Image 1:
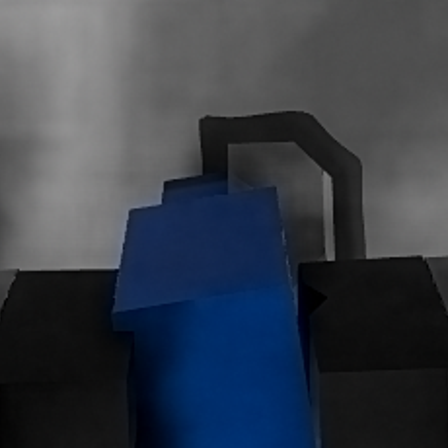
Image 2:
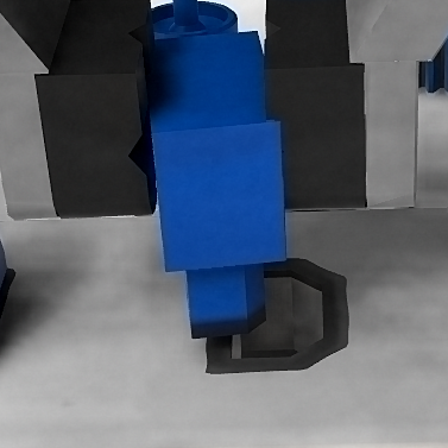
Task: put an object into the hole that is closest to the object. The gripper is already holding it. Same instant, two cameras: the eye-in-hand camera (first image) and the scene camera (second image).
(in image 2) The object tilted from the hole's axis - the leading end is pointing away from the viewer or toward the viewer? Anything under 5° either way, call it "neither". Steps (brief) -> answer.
If it were straight, the object would be seen about 59° from end-on
It's seen about 56° from end-on
Its rear end leans 59 - 56 = 3° toward the viewer, so its leading end points away from the viewer
Answer: neither

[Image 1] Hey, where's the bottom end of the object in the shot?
(220, 263)

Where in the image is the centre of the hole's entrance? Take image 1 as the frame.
(282, 242)

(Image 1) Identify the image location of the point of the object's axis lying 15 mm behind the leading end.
(223, 357)

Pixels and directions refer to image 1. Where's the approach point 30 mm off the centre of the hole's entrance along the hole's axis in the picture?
(312, 427)

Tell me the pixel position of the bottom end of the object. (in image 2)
(223, 291)

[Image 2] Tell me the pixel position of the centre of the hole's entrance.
(278, 312)

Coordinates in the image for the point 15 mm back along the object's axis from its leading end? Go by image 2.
(214, 173)

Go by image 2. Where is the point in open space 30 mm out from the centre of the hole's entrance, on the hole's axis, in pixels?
(266, 59)

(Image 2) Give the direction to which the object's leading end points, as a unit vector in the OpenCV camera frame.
[0.04, 0.82, 0.57]

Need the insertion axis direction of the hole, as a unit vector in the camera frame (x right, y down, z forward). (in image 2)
[0.04, 0.86, 0.52]

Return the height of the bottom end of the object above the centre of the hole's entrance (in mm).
3.1

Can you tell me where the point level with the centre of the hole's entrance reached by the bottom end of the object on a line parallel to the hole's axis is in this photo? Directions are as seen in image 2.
(225, 315)

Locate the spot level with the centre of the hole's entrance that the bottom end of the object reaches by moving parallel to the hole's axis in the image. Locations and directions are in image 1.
(220, 249)
